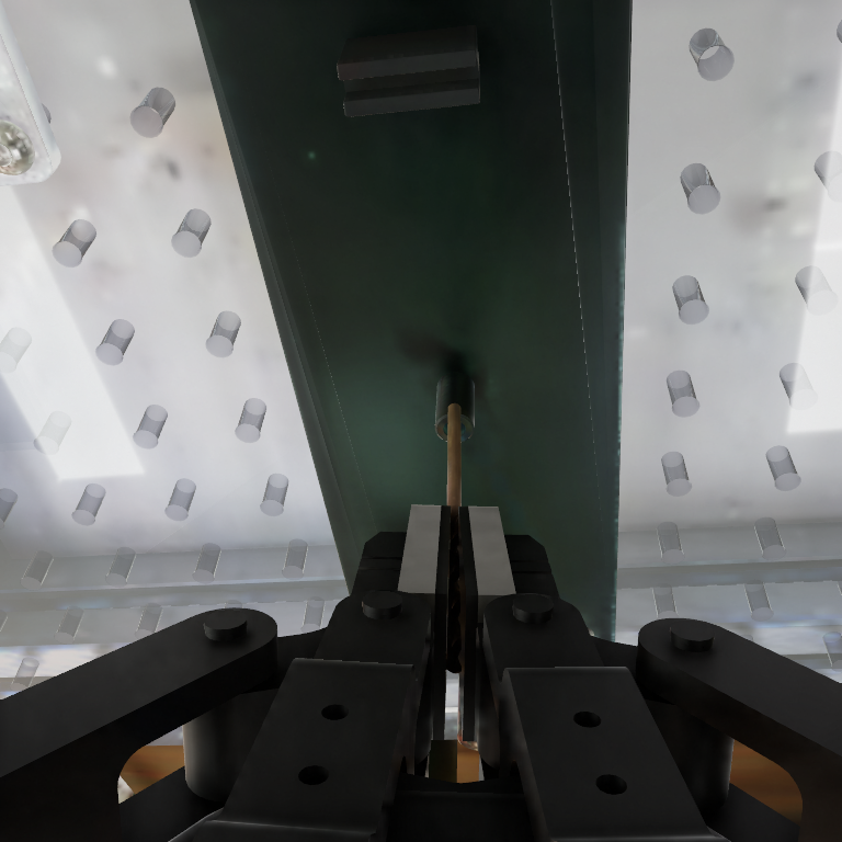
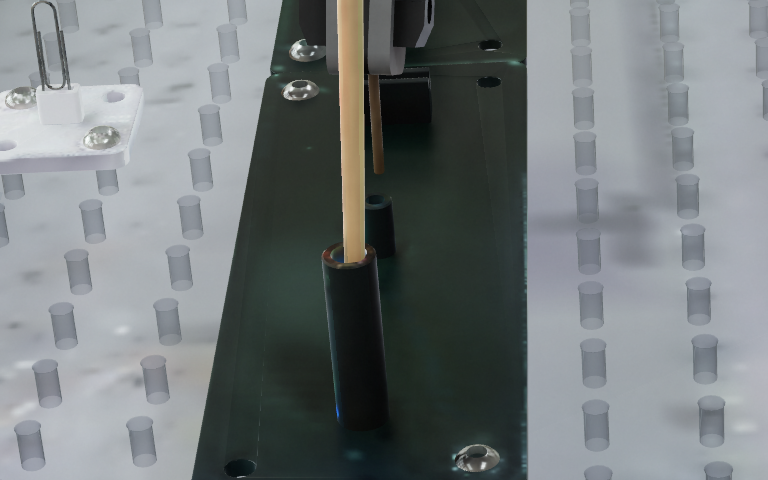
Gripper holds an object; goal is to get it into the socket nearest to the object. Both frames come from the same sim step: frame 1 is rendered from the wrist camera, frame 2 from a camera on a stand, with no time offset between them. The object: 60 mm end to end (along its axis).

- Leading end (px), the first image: [454, 407]
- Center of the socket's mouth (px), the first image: [454, 429]
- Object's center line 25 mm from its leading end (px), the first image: [454, 499]
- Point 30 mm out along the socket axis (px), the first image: [450, 540]
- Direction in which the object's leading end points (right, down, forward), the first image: [0.03, -0.65, 0.76]
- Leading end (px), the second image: [379, 172]
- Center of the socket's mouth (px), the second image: [375, 199]
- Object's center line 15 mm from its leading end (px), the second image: [375, 116]
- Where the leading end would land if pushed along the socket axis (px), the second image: [380, 182]
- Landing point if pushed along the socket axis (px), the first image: [454, 398]
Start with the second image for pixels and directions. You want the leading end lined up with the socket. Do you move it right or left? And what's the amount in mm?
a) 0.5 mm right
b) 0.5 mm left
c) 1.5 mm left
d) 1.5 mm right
c
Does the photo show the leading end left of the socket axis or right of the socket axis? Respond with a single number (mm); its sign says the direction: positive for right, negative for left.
1.5
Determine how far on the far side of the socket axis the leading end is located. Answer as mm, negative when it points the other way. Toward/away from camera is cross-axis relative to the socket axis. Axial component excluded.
8.0
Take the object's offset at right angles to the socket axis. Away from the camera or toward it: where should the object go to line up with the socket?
Toward it
